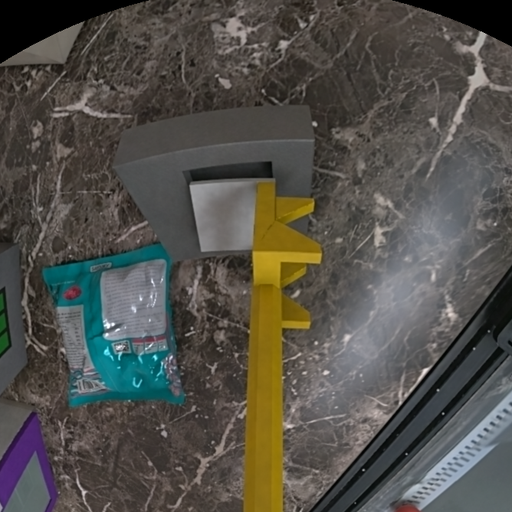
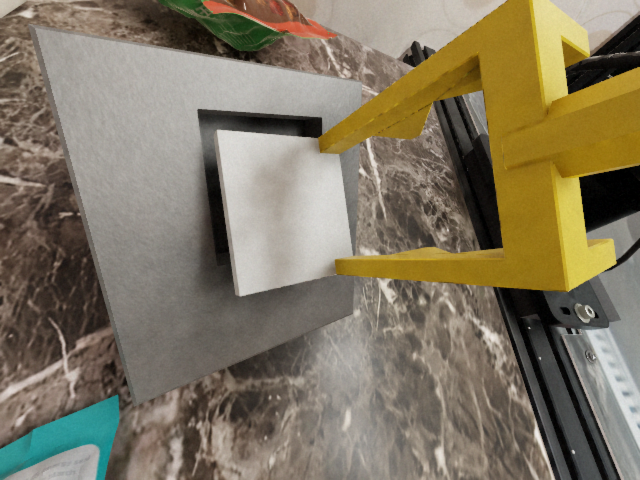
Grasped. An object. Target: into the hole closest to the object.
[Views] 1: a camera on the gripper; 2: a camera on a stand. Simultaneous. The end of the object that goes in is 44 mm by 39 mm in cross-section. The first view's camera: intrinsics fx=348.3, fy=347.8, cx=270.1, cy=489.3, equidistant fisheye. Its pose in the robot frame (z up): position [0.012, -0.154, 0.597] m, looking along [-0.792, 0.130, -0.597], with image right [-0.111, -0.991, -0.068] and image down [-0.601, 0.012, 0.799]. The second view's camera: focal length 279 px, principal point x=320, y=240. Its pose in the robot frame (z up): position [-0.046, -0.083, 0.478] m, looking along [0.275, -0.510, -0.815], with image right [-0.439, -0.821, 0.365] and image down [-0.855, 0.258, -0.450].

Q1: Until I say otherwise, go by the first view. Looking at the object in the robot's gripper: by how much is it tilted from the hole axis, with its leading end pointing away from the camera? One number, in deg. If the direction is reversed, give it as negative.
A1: 19
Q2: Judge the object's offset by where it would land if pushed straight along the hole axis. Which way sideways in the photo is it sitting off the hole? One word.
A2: right
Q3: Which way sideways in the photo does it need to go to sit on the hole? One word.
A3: left
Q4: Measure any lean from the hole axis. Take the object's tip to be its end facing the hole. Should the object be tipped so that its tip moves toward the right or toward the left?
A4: Its tip should move toward the left.
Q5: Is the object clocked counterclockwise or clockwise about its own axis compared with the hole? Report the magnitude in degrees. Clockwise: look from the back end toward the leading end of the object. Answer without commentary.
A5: Clockwise, 3 degrees
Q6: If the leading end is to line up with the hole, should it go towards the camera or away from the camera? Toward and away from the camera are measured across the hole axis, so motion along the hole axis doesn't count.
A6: Towards
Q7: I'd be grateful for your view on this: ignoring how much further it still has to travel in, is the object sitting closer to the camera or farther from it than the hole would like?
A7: farther
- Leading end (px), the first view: x=235, y=214
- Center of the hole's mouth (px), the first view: x=232, y=194
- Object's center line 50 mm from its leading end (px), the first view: x=226, y=275
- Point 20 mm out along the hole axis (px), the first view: x=232, y=222
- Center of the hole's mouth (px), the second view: x=271, y=188
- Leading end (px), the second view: x=288, y=210
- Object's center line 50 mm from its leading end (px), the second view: x=425, y=161
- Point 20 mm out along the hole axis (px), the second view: x=303, y=197
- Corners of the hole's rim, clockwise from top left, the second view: x=196, y=108, x=322, y=117, x=322, y=242, x=217, y=266
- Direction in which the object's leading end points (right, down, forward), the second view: [-0.52, 0.06, 0.85]
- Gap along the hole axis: 10.2 mm
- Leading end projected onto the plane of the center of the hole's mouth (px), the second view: x=274, y=205
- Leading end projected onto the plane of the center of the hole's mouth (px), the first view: x=235, y=200
